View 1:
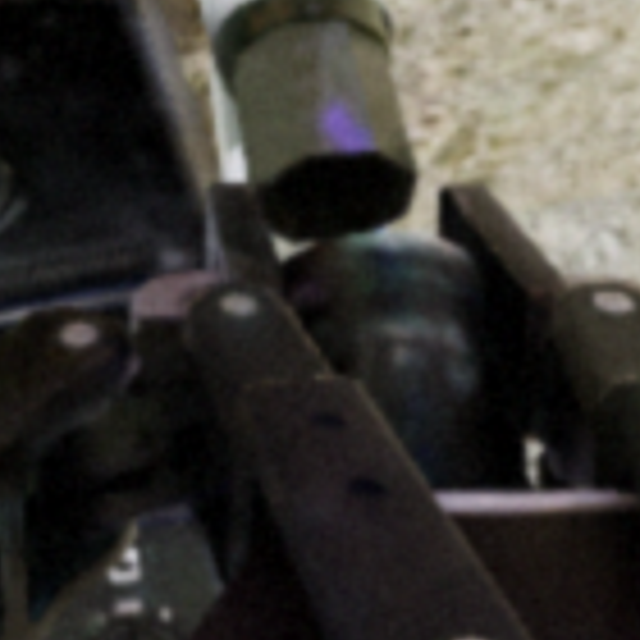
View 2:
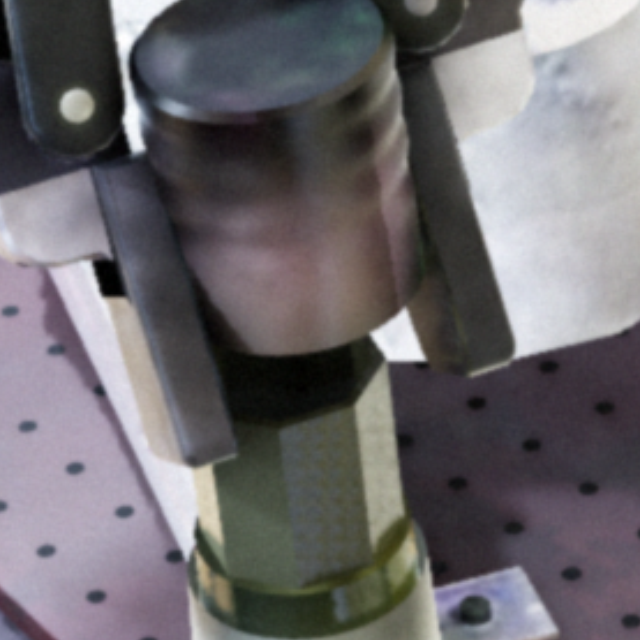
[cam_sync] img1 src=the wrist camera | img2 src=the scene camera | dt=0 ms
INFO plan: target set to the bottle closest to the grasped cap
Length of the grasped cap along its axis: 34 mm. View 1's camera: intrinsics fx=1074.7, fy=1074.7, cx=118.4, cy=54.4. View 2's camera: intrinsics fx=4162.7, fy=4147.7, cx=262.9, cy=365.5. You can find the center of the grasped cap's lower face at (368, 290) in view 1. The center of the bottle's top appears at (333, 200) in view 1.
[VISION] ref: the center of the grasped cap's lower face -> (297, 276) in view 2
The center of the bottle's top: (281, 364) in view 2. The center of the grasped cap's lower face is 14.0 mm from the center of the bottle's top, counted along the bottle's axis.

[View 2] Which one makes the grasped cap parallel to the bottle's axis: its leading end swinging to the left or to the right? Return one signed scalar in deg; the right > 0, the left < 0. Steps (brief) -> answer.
Leading end at (297, 276)
30 mm back along its center line: (262, 71)
If it were straight, that would be at (271, 69)
The difference has a component of 8.5 px to the left
At about 8.64 px/mm, that's 8.5 / 8.64 = 1.0 mm
Its back end leans asin(1.0 / 30) = 2° that way, so its leading end points to the right
Final answer: -2
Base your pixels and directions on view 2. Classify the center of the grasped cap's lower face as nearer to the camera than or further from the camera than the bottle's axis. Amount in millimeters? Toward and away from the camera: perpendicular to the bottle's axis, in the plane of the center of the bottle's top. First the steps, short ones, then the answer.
View 2: leading end at (297, 276), bottle at (281, 364)
View 1: leading end at (368, 290), bottle at (333, 200)
Let g be the gap along the axis, d the offset away from view 2's camera, and s the offset to the right in view 2
s ≈ 3.3 mm
In view 2 it looks 10.3 mm out along the axis: 0.8 g + 0.6 d = 10.3
In view 1 it looks 13.3 mm out along the axis: 0.84 g - 0.48 d + 0.27 s = 13.3
Solving: g = 14.0 mm, d = -1.4 mm
Final answer: Nearer, 1.4 mm
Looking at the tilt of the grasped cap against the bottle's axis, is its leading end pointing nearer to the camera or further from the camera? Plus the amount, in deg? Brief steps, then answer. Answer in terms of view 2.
If it were straight, the grasped cap would be seen about 54° from end-on
It's seen about 54° from end-on
Its back end leans 54 - 54 = 0°
Final answer: 0°
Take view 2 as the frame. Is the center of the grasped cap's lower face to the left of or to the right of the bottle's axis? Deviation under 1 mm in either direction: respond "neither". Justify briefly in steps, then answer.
Leading end at (297, 276), bottle at (281, 364)
Gap along the axis ≈ 14.0 mm
Pushed straight on, it lands at (308, 368)
Its miss has a component of 26.9 px to the right
Scale that way ≈ 8.18 px/mm
Offset = 26.9 / 8.18 = 3.3 mm
Final answer: Right
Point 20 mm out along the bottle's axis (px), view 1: (358, 322)
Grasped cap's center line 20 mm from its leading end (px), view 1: (392, 426)
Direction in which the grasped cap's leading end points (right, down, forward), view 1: [0.00, -0.74, 0.67]
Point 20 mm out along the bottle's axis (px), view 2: (263, 232)
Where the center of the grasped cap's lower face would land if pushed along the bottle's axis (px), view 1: (350, 208)
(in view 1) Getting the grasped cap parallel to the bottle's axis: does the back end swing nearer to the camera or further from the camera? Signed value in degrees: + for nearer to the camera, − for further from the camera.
-1
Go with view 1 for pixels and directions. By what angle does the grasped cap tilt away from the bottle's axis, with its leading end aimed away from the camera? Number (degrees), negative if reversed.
1
